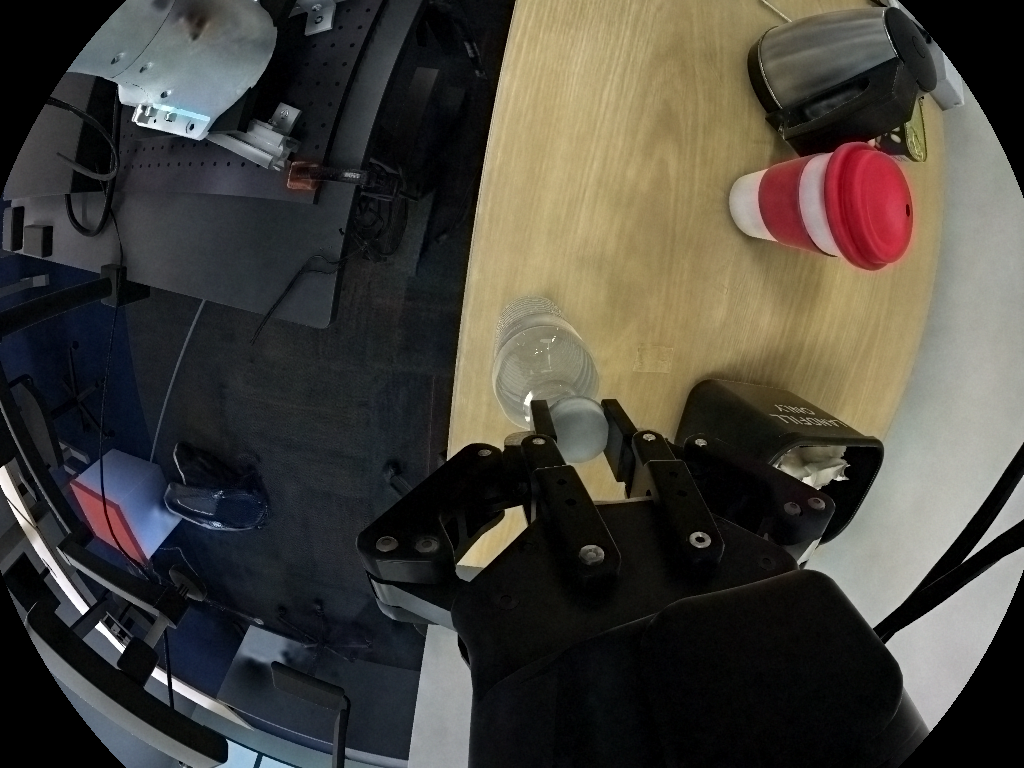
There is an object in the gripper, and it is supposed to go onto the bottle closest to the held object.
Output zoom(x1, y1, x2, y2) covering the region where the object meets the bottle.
zoom(520, 340, 650, 470)
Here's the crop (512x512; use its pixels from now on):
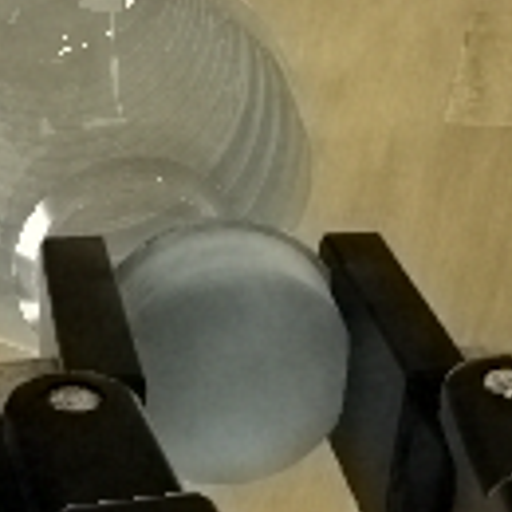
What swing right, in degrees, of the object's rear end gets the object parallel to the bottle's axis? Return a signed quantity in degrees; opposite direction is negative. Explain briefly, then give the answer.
Leading end at [216, 333]
10 mm back along its center line: [231, 376]
If it were straight, that would be at [231, 376]
The difference has a component of 0.1 px left
At about 9.23 px/mm, that's 0.1 / 9.23 = 0.0 mm
Its rear end leans asin(0.0 / 10) = 0° that way
Final answer: 0
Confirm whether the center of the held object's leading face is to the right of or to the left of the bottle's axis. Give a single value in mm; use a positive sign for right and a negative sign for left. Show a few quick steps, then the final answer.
Leading end at [216, 333], bottle at [135, 282]
Gap along the axis ≈ 19.5 mm
Pushed straight on, it lands at [190, 260]
Its miss has a component of 58.4 px right
Scale that way ≈ 7.93 px/mm
Offset = 58.4 / 7.93 = 7.4 mm
Final answer: 7.4
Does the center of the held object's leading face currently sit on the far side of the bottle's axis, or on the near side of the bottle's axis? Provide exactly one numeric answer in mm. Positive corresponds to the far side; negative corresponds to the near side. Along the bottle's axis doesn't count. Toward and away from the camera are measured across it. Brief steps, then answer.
Leading end at [216, 333], bottle at [135, 282]
Gap along the axis ≈ 19.5 mm
Pushed straight on, it lands at [190, 260]
Its miss has a component of 4.4 px to the near side
Scale that way ≈ 7.06 px/mm
Offset = 4.4 / 7.06 = 0.6 mm
Final answer: -0.6
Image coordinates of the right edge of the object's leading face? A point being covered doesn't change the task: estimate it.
[337, 294]
